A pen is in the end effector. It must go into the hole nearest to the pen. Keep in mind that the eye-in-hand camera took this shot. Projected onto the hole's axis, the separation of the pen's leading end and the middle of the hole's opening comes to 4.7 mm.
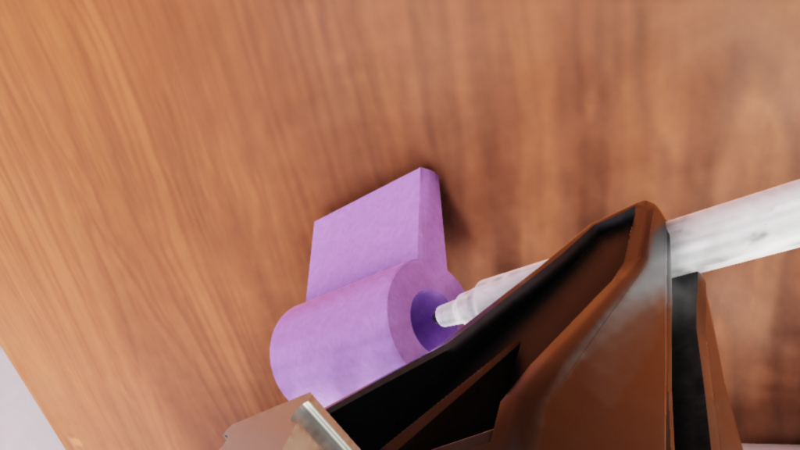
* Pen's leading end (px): (434, 318)
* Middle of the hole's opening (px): (434, 321)
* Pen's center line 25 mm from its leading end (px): (528, 291)
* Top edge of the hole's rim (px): (424, 289)
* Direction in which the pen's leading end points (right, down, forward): [-0.69, 0.29, 0.66]
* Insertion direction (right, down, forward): [-0.69, 0.31, 0.66]
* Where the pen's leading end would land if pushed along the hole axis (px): (419, 323)

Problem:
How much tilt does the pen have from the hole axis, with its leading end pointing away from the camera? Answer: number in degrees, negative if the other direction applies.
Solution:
-0.1

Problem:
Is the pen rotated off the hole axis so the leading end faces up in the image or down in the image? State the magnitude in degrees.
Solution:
1.0° up

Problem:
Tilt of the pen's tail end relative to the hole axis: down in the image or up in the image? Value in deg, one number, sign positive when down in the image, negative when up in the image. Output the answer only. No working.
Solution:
1.0

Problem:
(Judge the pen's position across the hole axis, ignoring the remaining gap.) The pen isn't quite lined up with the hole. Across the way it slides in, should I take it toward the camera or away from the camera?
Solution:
away

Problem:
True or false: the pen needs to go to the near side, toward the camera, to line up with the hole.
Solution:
False
